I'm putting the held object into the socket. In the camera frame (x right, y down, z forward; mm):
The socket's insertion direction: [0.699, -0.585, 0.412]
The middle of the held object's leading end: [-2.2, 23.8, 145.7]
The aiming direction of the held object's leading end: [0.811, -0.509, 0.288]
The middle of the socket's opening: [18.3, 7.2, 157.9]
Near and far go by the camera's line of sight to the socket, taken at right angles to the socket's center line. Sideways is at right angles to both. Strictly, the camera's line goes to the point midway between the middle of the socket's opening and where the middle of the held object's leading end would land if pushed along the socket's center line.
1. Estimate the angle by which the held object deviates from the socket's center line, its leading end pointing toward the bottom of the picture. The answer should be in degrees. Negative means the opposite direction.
+8
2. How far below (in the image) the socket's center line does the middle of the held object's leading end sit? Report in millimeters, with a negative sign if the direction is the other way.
-0.3
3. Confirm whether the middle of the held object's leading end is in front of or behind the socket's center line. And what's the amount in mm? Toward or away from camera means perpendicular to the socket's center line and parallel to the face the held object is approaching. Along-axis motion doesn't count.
In front, 0.3 mm
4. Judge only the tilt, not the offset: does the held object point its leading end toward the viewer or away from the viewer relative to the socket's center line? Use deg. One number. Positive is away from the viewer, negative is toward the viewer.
-6
